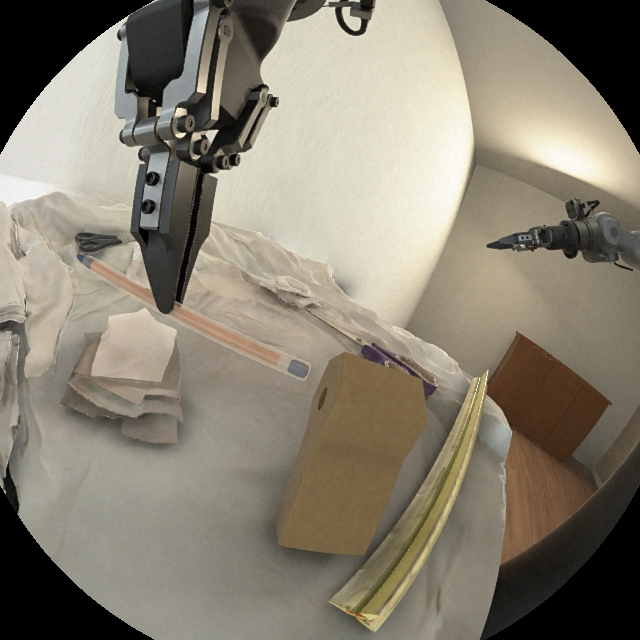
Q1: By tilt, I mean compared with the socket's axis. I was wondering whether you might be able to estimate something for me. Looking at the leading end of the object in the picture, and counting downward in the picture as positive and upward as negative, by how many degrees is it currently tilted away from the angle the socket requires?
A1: +3°
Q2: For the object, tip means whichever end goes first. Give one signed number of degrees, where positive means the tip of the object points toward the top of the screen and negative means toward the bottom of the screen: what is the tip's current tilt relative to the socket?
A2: -3
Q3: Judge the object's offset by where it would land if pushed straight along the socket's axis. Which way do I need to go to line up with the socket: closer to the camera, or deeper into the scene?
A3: Closer to the camera.
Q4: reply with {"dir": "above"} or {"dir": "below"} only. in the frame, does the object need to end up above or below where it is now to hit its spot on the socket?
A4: {"dir": "below"}
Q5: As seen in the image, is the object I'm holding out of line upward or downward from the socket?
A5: upward
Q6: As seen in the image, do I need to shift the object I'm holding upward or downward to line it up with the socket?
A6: downward
